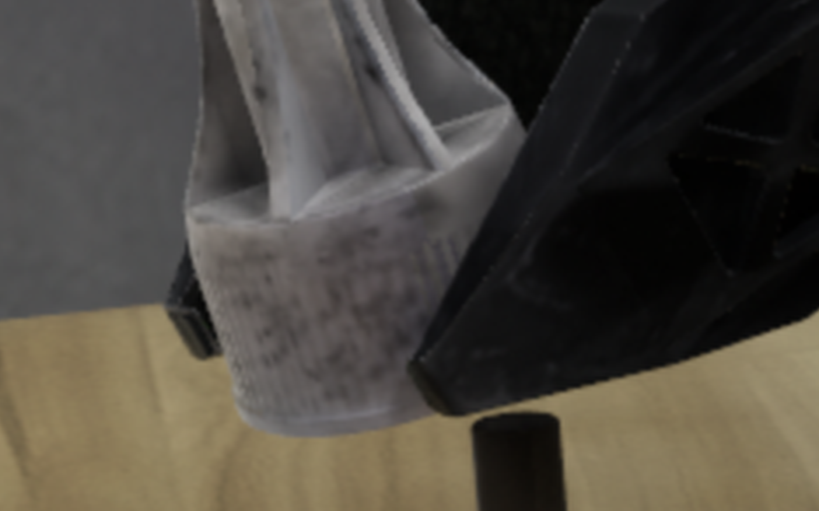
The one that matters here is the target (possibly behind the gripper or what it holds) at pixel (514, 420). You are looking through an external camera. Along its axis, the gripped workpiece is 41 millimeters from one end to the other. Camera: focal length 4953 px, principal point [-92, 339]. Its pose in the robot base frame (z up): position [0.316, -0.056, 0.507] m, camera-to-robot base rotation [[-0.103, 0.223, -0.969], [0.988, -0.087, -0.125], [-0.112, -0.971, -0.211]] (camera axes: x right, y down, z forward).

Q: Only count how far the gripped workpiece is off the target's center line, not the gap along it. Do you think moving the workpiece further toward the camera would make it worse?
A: Yes
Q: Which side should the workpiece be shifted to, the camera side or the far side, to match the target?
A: The far side, 2.5 mm.
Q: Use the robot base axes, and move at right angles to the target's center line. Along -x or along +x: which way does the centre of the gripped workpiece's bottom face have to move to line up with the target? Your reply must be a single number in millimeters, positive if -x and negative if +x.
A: +2.6
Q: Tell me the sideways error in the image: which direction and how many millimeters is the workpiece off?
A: Left, 7.5 mm
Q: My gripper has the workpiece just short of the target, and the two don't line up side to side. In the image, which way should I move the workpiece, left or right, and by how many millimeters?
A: Right, 7.5 mm
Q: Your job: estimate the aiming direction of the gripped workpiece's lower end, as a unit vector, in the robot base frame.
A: [-0.13, 0.20, -0.97]
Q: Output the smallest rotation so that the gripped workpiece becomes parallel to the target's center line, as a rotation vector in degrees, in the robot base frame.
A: [-11, -7, 0]
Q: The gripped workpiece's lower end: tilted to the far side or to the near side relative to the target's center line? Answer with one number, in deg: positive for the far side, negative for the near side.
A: +7
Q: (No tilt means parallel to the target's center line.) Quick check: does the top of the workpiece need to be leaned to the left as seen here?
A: No.
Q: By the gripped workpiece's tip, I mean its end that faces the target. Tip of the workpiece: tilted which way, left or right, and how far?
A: 12° to the right
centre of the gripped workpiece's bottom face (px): [411, 356]
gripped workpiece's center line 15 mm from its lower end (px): [354, 180]
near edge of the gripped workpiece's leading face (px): [420, 420]
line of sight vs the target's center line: 76°
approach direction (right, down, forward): [0.11, 0.97, 0.21]
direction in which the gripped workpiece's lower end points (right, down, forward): [0.32, 0.90, 0.30]
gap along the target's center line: 6.4 mm
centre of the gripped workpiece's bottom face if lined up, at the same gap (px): [507, 340]
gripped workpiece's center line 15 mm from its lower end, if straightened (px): [393, 166]
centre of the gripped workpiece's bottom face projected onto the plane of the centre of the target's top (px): [418, 437]
